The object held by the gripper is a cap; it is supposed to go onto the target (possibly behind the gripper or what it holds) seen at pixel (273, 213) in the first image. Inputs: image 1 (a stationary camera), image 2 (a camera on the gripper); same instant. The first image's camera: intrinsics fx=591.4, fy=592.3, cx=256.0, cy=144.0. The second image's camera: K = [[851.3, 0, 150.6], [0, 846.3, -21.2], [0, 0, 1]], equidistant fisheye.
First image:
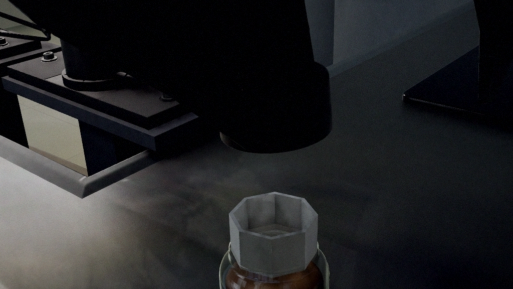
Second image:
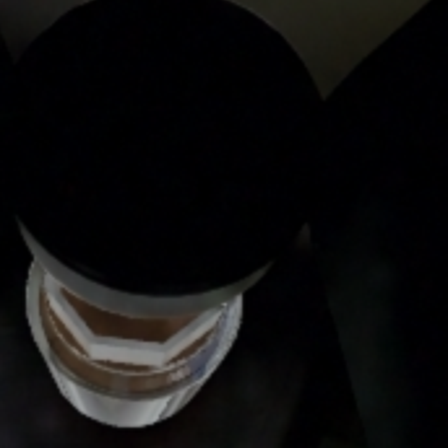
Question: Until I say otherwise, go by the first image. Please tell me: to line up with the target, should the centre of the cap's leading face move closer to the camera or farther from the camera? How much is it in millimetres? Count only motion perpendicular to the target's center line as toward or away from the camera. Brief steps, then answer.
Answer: The first image: bottom at (276, 130), target at (273, 213)
The second image: bottom at (155, 177), target at (139, 261)
Let g be the gap along the axis, d the offset away from the first image's camera, and s the offset to the right in the first image
s ≈ 1.6 mm
In the first image it looks 27.1 mm out along the axis: 0.84 g + 0.54 d = 27.1
In the second image it looks 0.6 mm across the axis (right is positive): -0.9 d - 0.44 s = 0.6
Solving: g = 33.2 mm, d = -1.4 mm
=> 1.4 mm farther

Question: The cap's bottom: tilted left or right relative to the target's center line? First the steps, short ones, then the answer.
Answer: Bottom at (276, 130)
10 mm back along its center line: (273, 101)
If it were straight, that would be at (275, 101)
The difference has a component of 2.3 px left
At about 3.13 px/mm, that's 2.3 / 3.13 = 0.7 mm
Its top leans asin(0.7 / 10) = 4° that way, so its bottom points right
=> Right

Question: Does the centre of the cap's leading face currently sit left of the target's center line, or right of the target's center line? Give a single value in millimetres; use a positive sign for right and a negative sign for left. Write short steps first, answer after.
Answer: Bottom at (276, 130), target at (273, 213)
Gap along the axis ≈ 33.0 mm
Pushed straight on, it lands at (278, 216)
Its miss has a component of 4.6 px right
Scale that way ≈ 2.85 px/mm
Offset = 4.6 / 2.85 = 1.6 mm
=> 1.6
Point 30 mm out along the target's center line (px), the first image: (271, 136)
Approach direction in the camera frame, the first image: [0.03, 0.90, 0.43]
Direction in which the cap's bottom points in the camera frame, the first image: [0.10, 0.91, 0.40]
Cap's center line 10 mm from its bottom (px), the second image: (160, 153)
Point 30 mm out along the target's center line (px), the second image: (148, 199)
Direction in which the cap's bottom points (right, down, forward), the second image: [-0.05, 0.50, 0.86]
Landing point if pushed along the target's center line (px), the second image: (144, 249)
